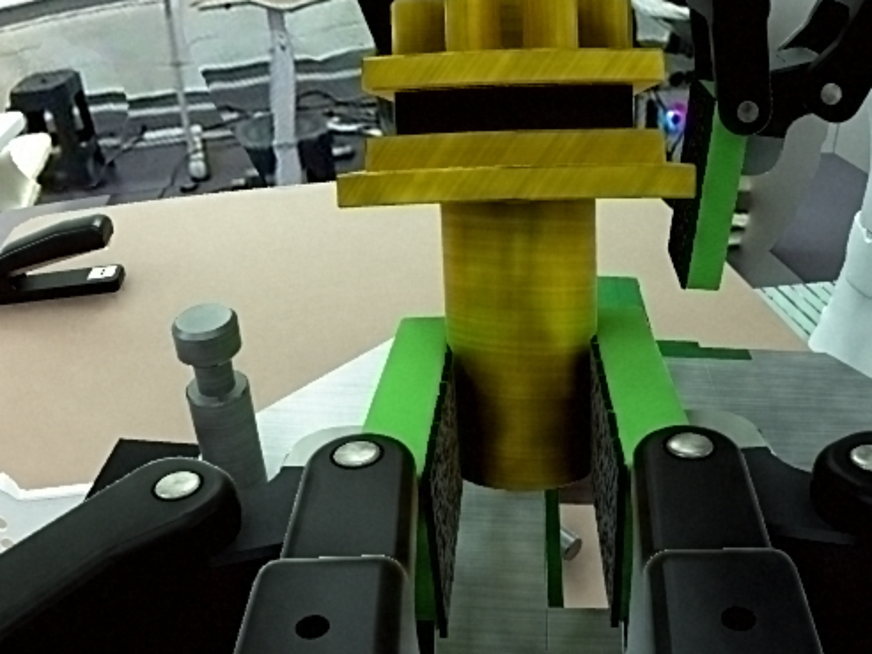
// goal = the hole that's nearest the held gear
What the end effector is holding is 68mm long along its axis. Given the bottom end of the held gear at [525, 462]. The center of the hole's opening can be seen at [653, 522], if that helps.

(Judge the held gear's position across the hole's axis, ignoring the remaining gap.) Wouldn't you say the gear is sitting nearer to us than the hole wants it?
Yes
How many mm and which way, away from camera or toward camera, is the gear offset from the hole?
4.4 mm toward the camera.
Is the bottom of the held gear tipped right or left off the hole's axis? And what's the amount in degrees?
Right, 6.8°
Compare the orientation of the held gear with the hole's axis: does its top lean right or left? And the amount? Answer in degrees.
Left, 6.8°
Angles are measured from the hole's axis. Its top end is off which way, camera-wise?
Away from the camera.
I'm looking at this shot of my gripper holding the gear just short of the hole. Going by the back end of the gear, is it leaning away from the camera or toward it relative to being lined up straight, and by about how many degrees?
Away from the camera, 17.5°
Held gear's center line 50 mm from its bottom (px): [515, 128]
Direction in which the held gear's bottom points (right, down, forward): [0.03, 0.96, 0.26]
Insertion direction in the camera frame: [-0.03, 0.83, 0.55]
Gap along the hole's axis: 13.3 mm
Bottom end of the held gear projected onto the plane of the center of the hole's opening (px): [521, 523]
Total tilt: 18.8°
